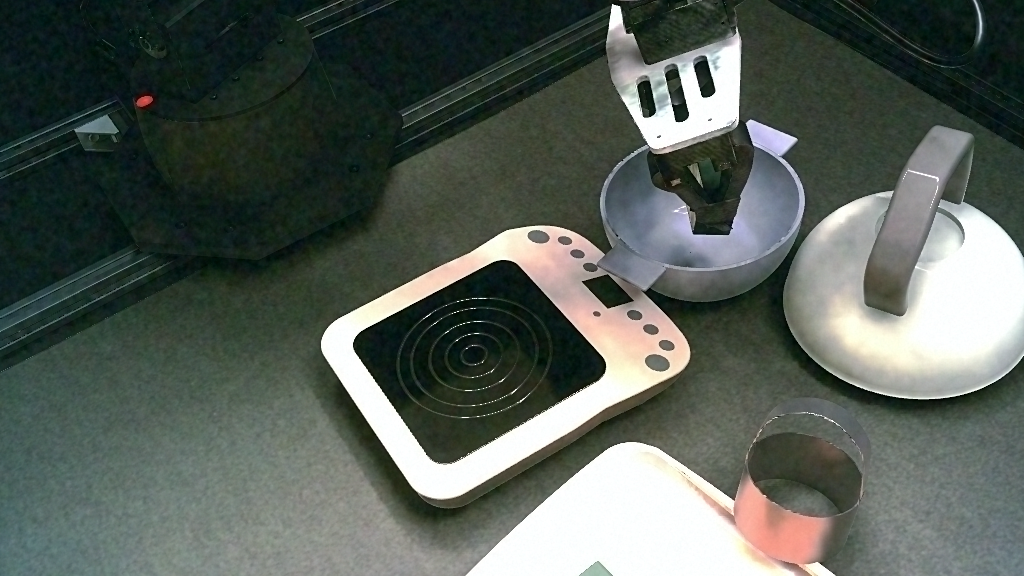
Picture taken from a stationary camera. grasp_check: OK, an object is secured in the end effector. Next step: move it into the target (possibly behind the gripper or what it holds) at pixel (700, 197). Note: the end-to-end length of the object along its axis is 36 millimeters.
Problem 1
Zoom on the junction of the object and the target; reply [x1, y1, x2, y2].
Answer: [500, 20, 880, 400]
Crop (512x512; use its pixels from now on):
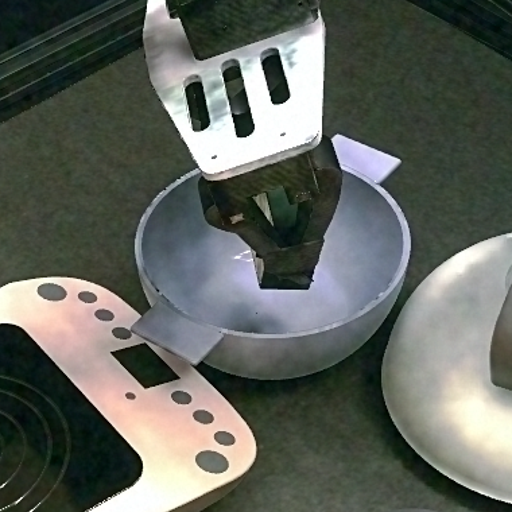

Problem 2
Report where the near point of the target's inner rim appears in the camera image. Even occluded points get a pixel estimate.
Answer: (270, 332)

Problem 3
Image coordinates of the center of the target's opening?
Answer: (270, 238)

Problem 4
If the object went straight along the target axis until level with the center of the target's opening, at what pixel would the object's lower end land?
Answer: (277, 267)

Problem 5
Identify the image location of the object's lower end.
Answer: (277, 262)

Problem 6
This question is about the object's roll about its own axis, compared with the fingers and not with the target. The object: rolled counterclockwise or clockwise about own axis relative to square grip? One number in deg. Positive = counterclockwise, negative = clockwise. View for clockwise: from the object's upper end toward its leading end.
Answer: -0.4

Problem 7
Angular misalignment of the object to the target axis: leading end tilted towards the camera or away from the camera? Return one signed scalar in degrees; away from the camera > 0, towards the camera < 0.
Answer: -2.0

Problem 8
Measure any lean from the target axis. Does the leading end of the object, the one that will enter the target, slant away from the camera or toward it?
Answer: toward

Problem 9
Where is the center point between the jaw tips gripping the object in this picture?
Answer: (294, 241)

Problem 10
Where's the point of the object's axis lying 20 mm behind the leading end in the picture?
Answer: (286, 228)

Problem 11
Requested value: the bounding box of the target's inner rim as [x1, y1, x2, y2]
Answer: [141, 154, 404, 332]

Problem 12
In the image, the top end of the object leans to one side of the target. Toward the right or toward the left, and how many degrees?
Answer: Toward the right, 10.4°

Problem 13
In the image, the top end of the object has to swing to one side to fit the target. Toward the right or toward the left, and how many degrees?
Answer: Toward the left, 10.4°

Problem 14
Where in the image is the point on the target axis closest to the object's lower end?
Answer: (270, 234)

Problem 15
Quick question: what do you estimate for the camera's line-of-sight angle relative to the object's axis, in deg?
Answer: 49.2 deg

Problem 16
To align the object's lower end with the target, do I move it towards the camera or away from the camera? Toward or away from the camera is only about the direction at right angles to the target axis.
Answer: Away

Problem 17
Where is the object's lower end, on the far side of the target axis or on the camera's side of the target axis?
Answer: Camera's side

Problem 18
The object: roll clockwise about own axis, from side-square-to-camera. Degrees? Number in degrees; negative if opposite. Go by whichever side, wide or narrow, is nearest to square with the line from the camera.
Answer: -18.8

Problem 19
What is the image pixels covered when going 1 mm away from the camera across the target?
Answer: 1.5
